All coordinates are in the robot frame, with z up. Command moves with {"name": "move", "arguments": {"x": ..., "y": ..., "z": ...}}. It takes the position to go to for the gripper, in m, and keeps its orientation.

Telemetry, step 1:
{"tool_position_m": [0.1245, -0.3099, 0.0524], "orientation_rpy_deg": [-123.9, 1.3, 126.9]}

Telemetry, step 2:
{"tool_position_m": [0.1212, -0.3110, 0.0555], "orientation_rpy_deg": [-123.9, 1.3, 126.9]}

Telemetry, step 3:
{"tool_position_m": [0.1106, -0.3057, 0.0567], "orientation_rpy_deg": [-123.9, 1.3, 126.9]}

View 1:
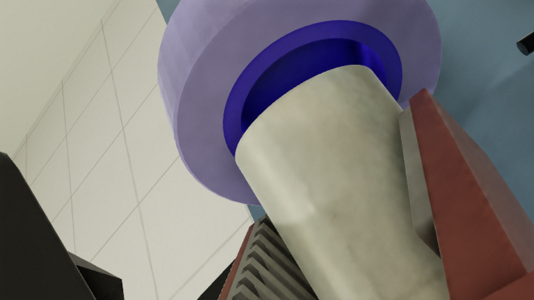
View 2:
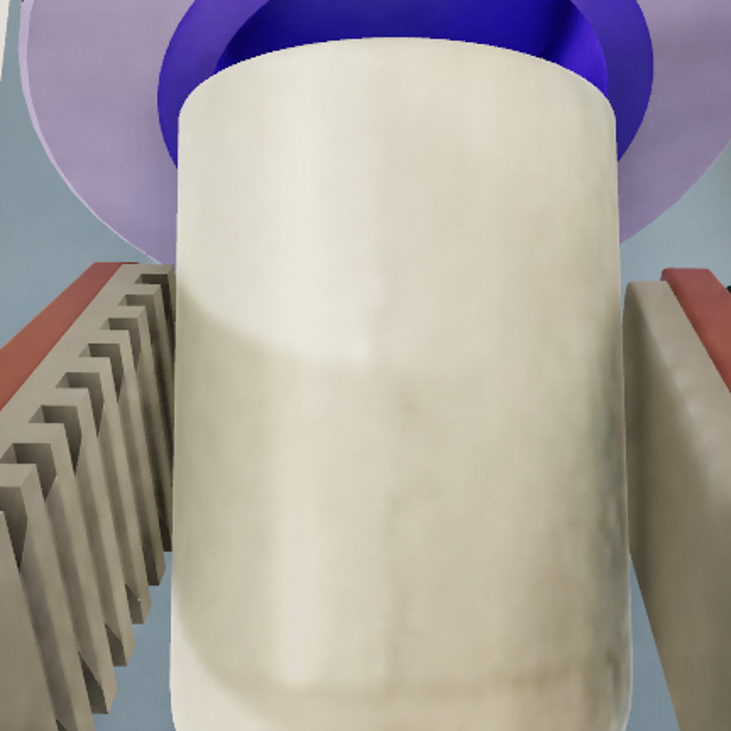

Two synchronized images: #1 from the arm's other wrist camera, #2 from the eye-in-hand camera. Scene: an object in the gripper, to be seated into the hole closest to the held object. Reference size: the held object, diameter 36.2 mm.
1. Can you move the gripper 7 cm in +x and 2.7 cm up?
{"name": "move", "arguments": {"x": 0.1806, "y": -0.3057, "z": 0.0837}}

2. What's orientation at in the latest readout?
[-123.9, 1.3, 126.9]
